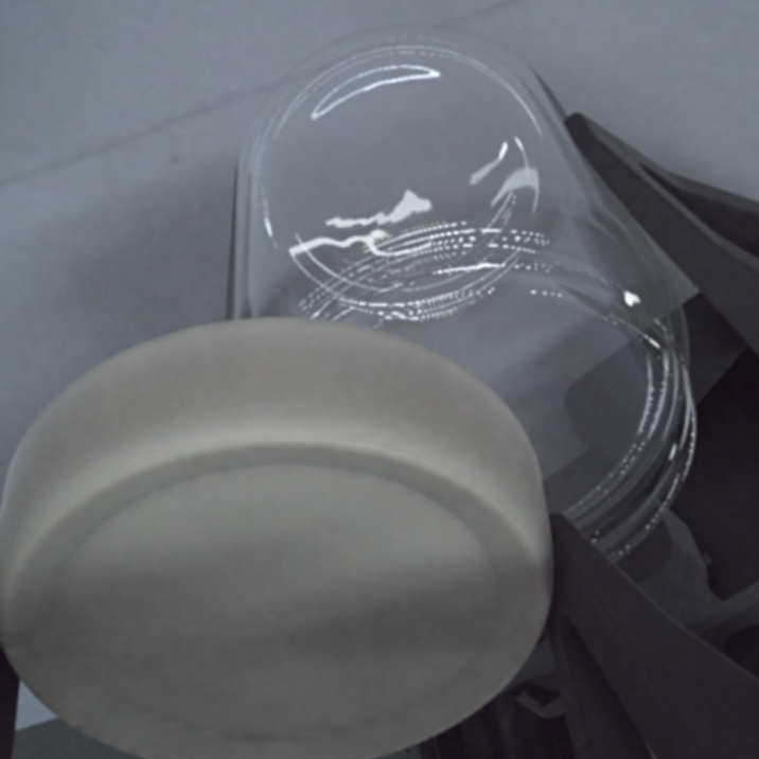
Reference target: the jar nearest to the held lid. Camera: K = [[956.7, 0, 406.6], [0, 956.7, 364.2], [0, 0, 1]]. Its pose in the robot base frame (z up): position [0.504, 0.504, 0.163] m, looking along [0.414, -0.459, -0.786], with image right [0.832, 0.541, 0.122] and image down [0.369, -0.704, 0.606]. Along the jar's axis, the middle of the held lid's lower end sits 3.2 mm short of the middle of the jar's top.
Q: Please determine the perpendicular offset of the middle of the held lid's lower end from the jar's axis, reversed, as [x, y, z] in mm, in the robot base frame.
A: [24.5, 21.6, 0.0]
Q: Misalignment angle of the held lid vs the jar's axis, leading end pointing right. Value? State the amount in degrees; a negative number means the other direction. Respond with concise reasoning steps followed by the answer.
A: Leading end at (282,530)
20 mm back along its center line: (283,635)
If it were straight, that would be at (285,633)
The difference has a component of 2.6 px left
At about 7.01 px/mm, that's 2.6 / 7.01 = 0.4 mm
Its back end leans asin(0.4 / 20) = 1° that way, so its leading end points right
Answer: 1
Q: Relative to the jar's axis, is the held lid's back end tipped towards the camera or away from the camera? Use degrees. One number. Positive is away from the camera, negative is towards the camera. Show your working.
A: If it were straight, the held lid would be seen about 47° from end-on
It's seen about 48° from end-on
Its back end leans 48 - 47 = 1° away from the camera, so its leading end points towards the camera
Answer: 1
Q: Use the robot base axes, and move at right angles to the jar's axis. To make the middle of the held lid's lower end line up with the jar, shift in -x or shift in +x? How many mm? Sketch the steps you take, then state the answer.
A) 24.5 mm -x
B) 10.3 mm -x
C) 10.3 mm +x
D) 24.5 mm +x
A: Move right ≈ 32.6 mm, along [0.79, 0.61, 0.00]
Move away from the camera ≈ -2.1 mm, along [0.61, -0.79, 0.00]
x: 32.6 × 0.79 + -2.1 × 0.61 = 24.5 mm
Answer: D
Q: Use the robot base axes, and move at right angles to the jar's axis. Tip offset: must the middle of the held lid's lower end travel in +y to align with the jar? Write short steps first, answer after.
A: Move right ≈ 32.6 mm, along [0.79, 0.61, 0.00]
Move away from the camera ≈ -2.1 mm, along [0.61, -0.79, 0.00]
y: 32.6 × 0.61 + -2.1 × -0.79 = 21.5 mm
Answer: yes
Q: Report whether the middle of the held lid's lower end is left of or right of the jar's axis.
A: left
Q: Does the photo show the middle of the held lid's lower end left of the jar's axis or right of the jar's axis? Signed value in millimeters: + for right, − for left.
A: -32.6
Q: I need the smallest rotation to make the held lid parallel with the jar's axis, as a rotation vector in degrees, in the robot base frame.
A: [-1, 0, 0]
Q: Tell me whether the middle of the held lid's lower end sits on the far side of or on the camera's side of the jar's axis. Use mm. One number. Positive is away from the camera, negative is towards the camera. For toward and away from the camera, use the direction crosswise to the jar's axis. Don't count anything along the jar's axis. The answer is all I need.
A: 2.1
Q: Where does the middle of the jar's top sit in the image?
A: (479,477)
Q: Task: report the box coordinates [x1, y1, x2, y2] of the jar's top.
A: [252, 288, 700, 619]
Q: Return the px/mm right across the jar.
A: 6.1
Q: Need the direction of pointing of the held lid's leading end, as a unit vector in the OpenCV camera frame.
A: [-0.10, -0.62, 0.78]
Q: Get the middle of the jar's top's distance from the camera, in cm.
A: 15.7 cm
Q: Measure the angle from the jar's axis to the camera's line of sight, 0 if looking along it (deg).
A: 46 deg
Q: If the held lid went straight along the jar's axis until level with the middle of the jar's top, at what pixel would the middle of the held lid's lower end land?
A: (282,515)
